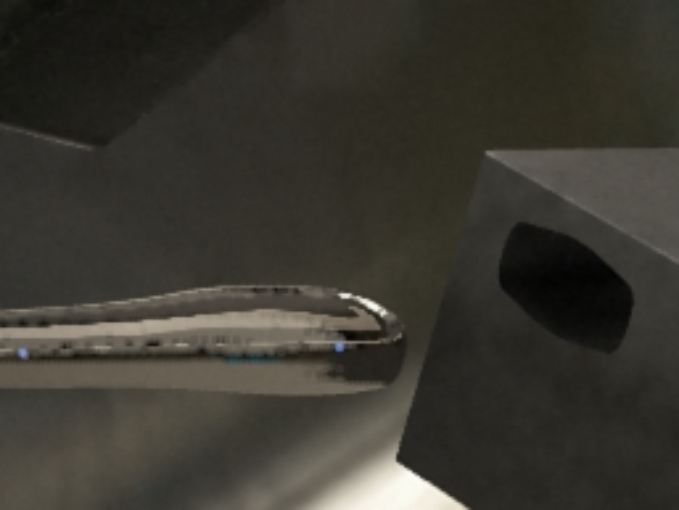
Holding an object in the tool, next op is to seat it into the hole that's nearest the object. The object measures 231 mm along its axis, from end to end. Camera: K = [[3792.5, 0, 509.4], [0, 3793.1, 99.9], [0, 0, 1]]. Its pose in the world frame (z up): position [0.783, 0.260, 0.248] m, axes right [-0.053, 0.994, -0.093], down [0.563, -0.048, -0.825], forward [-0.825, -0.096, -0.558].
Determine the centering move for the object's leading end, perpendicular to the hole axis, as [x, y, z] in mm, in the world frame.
[3.7, 11.0, 9.3]

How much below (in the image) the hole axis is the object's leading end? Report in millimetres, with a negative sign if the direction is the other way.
5.0

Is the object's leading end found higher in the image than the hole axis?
No

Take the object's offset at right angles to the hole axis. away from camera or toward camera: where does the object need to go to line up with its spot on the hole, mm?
toward camera, 14.0 mm

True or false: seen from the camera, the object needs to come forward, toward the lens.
True

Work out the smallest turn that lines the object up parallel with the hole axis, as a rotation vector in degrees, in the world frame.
[1, 1, 0]

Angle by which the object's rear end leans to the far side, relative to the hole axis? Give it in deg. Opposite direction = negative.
-1

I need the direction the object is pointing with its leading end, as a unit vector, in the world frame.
[-0.63, 0.60, -0.49]

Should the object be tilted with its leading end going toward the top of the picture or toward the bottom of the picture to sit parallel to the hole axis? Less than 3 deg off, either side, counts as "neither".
neither

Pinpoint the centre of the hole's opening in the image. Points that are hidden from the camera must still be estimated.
[564, 286]

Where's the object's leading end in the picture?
[382, 335]

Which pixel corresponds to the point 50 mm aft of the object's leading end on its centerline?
[91, 345]

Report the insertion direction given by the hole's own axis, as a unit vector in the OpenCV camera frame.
[0.69, 0.00, 0.73]

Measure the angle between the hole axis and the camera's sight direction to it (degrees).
43 deg

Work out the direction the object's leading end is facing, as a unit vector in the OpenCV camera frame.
[0.68, 0.02, 0.73]

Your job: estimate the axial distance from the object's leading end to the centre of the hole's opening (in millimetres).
20.3 mm

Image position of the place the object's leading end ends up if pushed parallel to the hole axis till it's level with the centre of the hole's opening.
[490, 328]

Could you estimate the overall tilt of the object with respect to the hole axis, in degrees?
1 deg
